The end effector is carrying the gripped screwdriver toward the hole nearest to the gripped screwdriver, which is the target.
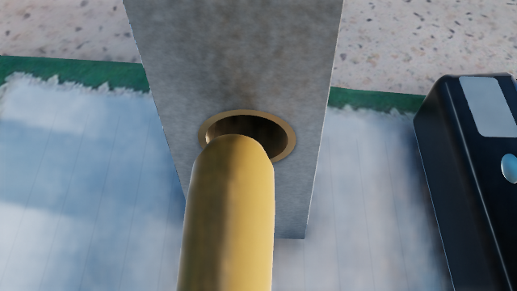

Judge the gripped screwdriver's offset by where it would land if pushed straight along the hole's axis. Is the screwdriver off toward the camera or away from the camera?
toward the camera
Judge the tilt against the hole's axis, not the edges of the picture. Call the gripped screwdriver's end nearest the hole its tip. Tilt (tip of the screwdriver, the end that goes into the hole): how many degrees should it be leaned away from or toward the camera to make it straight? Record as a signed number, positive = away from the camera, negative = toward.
-8.2°
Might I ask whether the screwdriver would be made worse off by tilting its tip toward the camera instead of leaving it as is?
No
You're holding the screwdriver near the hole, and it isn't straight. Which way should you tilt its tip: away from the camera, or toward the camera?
toward
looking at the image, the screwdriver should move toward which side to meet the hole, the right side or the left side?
the right side
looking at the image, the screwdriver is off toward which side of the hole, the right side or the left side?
the left side
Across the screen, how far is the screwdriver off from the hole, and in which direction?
2.1 mm to the left
